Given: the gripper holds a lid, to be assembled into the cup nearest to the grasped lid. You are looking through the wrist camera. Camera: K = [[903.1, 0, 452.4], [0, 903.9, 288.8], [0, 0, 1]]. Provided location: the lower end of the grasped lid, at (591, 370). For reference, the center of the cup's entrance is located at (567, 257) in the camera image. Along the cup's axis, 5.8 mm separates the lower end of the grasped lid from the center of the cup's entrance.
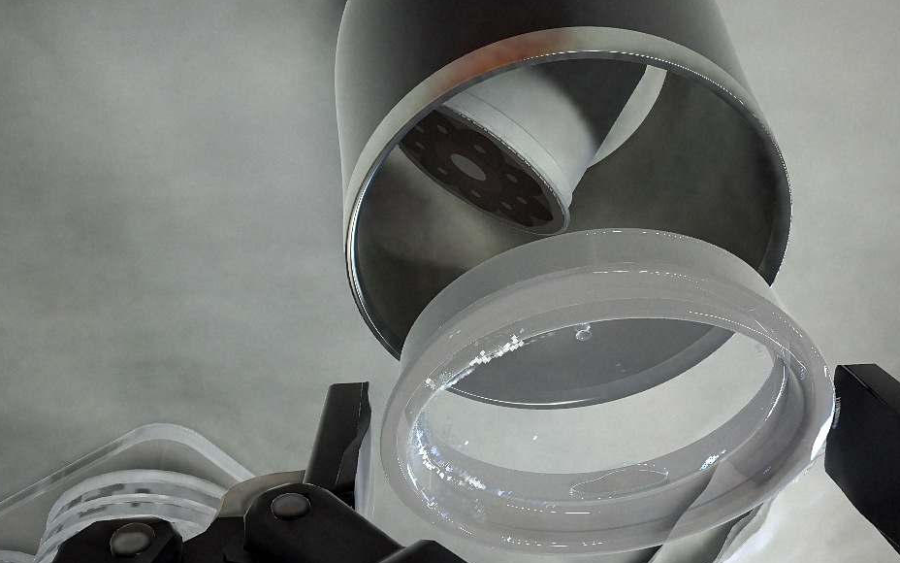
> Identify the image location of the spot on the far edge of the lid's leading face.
(615, 472)
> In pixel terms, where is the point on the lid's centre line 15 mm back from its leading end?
(604, 436)
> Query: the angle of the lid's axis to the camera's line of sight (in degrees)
51.8
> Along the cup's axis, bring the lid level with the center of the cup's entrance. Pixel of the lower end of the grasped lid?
(586, 348)
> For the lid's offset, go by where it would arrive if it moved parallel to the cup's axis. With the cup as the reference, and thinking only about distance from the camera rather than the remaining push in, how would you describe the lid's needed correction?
Closer to the camera
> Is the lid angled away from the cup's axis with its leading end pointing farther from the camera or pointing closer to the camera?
closer
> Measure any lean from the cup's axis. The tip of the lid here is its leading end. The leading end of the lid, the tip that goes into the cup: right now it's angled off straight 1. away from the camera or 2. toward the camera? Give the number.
2
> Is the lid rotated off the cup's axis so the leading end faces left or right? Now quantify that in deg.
1.3 degrees right
